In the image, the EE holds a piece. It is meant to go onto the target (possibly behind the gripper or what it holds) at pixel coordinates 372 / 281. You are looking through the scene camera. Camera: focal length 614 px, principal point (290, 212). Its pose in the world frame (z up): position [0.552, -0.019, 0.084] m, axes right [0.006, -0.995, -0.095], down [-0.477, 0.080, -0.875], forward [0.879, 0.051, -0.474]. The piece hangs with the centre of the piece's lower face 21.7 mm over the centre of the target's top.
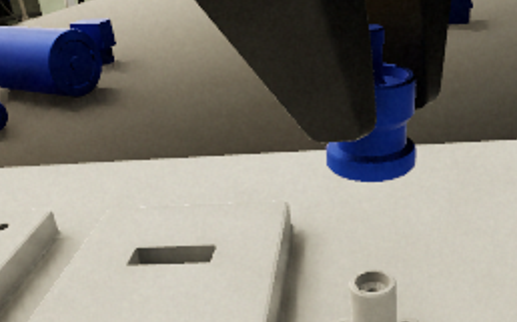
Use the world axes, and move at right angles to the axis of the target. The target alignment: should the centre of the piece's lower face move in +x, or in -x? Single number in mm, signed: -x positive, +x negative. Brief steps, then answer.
Move right ≈ -0.4 mm, along [-0.09, -1.00, 0.00]
Move away from the camera ≈ -2.6 mm, along [1.00, -0.09, 0.00]
x: -0.4 × -0.09 + -2.6 × 1.0 = -2.6 mm
Answer: +2.6

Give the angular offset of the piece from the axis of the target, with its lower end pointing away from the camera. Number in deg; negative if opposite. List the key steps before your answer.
Lower end at (370, 164)
20 mm back along its center line: (371, 41)
If it were straight, that would be at (366, 41)
The difference has a component of 0.1 px towards the camera
At about 1.62 px/mm, that's 0.1 / 1.62 = 0.1 mm
Its upper end leans asin(0.1 / 20) = 0° that way
Answer: 0

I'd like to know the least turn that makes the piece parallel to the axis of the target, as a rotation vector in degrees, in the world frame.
[-2, 0, 0]

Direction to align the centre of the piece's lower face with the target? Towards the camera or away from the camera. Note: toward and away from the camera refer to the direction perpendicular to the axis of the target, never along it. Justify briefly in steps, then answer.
Lower end at (370, 164), target at (372, 281)
Gap along the axis ≈ 21.7 mm
Pushed straight on, it lands at (374, 273)
Its miss has a component of 8.3 px away from the camera
Scale that way ≈ 3.21 px/mm
Offset = 8.3 / 3.21 = 2.6 mm
Answer: Towards

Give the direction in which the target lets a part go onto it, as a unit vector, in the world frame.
[0.00, 0.00, -1.00]

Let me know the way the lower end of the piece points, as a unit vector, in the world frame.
[0.01, 0.04, -1.00]

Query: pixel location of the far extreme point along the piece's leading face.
(369, 146)

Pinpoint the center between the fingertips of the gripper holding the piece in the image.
(377, 121)

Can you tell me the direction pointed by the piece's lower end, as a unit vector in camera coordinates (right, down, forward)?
[0.05, 0.88, 0.48]

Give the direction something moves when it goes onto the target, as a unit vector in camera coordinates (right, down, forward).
[0.09, 0.88, 0.47]

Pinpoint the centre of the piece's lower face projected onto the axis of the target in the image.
(368, 170)

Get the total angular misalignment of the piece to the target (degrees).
2 degrees
